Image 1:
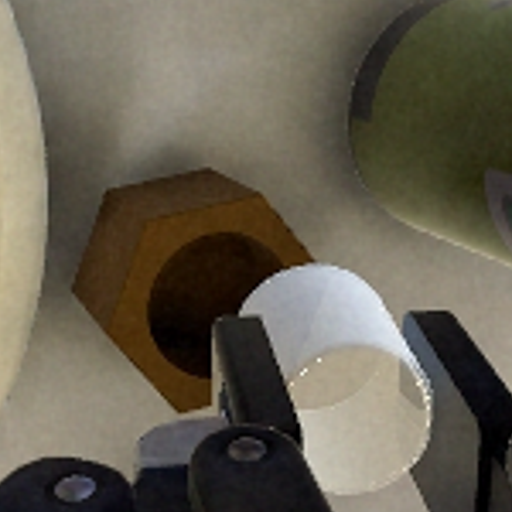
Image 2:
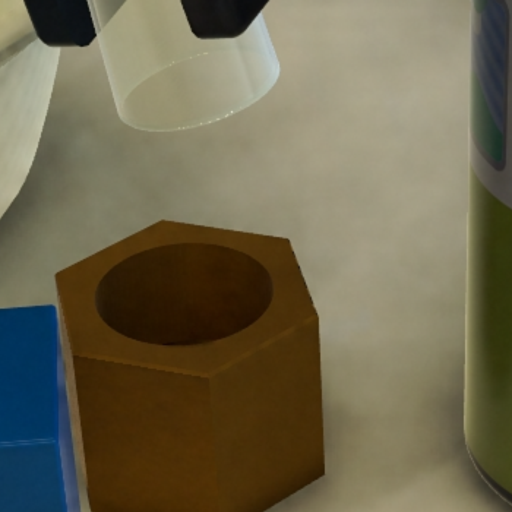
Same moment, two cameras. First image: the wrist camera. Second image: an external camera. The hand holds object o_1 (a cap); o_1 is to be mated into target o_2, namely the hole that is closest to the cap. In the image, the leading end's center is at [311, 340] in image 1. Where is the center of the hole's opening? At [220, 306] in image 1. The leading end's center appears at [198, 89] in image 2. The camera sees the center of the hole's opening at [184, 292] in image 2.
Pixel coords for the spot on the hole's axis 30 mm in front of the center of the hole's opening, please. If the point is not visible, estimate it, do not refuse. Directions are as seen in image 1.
[281, 355]
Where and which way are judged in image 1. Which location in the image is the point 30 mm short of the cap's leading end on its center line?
[351, 416]
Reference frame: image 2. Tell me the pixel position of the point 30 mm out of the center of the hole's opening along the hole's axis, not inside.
[170, 124]
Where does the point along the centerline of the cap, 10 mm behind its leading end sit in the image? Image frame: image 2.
[180, 28]
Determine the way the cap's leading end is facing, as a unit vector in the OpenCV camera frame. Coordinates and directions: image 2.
[0.25, 0.82, 0.51]
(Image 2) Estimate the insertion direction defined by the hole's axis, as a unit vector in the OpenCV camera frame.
[0.04, 0.81, 0.59]
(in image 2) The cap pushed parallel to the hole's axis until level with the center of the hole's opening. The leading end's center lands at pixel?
[212, 285]
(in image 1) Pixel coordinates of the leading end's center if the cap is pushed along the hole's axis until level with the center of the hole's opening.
[237, 285]
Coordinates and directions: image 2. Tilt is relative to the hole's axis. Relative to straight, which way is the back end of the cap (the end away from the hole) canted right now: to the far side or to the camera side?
Far side
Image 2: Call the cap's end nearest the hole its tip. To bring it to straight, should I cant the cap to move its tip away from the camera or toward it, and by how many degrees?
Tip away from the camera, 5°
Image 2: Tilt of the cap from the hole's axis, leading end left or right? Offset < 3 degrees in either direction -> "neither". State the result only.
right
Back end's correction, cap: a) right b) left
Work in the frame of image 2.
a
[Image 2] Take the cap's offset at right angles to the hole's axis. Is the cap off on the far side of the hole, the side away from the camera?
Yes
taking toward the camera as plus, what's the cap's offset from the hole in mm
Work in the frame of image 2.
-1 mm
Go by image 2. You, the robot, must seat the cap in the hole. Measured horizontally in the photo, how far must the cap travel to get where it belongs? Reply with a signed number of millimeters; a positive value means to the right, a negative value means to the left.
-5 mm
